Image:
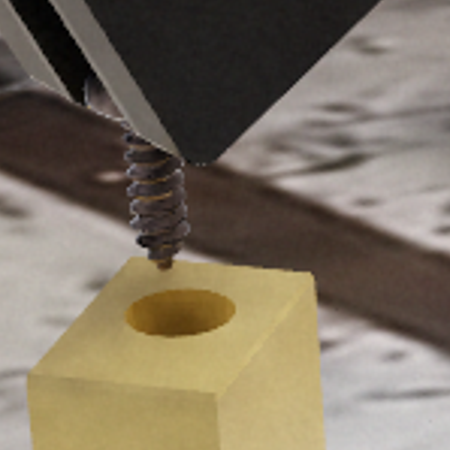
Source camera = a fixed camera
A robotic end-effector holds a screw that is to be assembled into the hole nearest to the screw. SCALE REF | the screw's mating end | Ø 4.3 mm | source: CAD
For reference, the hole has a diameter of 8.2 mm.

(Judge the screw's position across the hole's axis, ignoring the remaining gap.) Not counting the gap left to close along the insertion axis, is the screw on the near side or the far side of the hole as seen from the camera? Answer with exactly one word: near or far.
far
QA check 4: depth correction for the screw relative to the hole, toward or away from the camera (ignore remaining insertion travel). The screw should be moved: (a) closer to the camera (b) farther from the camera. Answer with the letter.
a
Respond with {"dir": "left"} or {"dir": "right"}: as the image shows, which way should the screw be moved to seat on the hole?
{"dir": "right"}
